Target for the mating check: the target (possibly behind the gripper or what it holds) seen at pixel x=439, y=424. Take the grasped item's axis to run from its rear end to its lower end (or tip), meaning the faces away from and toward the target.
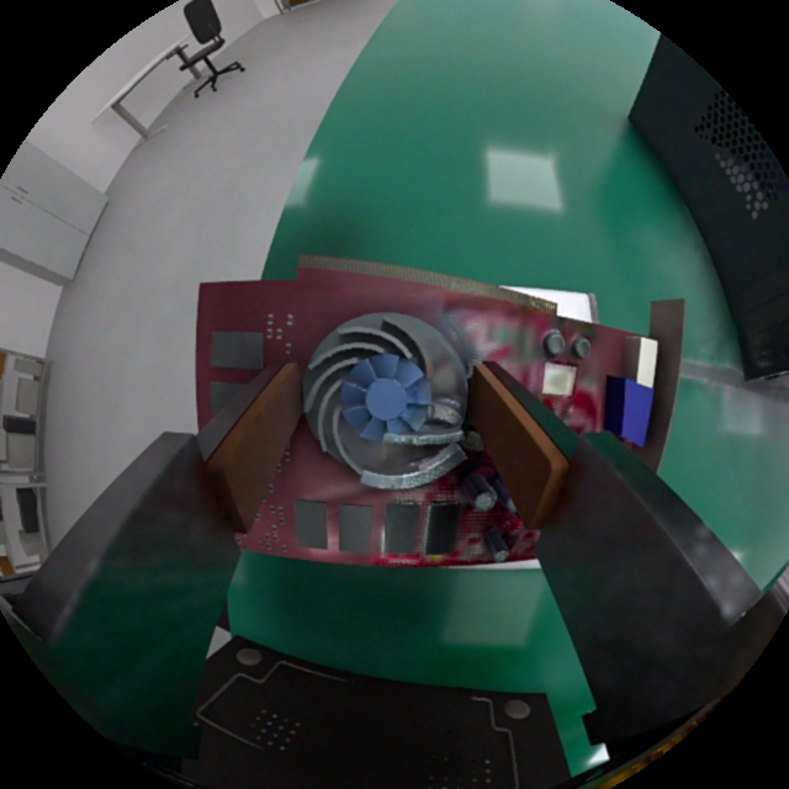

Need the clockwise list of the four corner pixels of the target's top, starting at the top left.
(294, 289), (596, 293), (589, 566), (274, 542)

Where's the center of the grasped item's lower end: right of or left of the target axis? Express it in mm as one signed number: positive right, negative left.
+5.7

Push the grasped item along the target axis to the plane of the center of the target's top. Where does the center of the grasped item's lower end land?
(451, 437)

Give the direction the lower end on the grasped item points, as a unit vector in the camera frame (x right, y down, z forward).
[-0.04, -0.18, 0.98]

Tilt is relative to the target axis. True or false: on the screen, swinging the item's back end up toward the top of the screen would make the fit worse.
False

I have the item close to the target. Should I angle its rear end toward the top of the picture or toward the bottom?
Top

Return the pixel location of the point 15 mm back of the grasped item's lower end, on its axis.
(466, 457)

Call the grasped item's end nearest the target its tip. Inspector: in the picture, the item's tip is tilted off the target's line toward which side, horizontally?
Left

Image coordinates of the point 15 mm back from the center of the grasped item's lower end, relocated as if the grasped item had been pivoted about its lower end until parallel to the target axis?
(454, 441)

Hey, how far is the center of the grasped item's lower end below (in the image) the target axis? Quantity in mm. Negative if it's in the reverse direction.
+6.3

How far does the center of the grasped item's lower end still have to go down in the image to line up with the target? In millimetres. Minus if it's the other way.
-6.3

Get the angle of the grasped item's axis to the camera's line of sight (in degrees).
23 degrees

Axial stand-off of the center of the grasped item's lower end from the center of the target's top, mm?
Can't tell exactly from nearly end-on: probably 45 to 61 mm. A side view would settle it.

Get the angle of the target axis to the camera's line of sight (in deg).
2 degrees

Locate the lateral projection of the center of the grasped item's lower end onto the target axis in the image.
(435, 420)

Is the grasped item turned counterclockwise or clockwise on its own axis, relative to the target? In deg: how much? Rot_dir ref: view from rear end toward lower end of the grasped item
clockwise, 1 degree

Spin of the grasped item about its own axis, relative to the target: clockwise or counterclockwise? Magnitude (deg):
clockwise, 1 degree

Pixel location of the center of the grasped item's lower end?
(453, 439)
